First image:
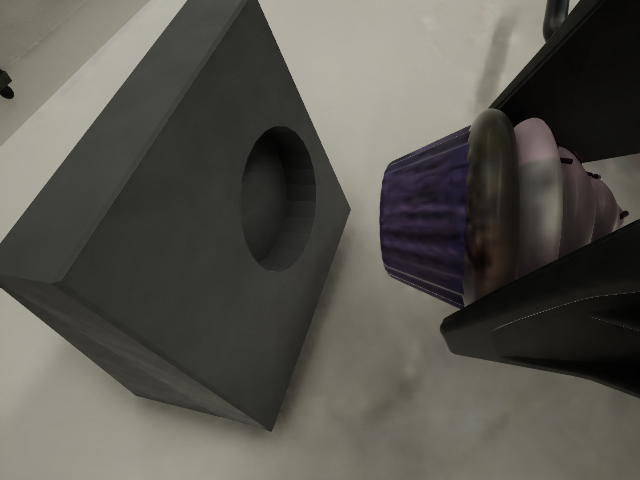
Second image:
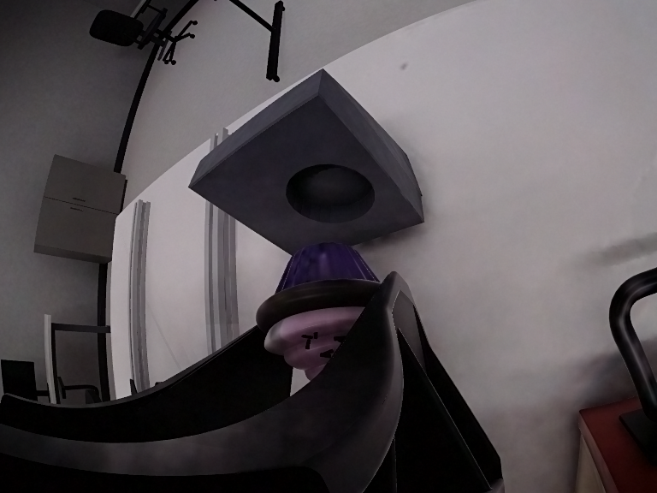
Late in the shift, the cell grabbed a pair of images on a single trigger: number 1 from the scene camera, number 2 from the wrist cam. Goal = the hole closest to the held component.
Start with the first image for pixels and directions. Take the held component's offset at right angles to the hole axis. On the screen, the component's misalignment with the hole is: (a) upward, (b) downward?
(b) downward
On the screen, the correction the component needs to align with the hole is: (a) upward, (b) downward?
(a) upward
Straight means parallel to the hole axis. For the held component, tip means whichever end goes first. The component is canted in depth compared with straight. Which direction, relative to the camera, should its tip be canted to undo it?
Away from the camera
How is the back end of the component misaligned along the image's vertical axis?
Tilted up
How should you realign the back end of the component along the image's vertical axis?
Tilt it down
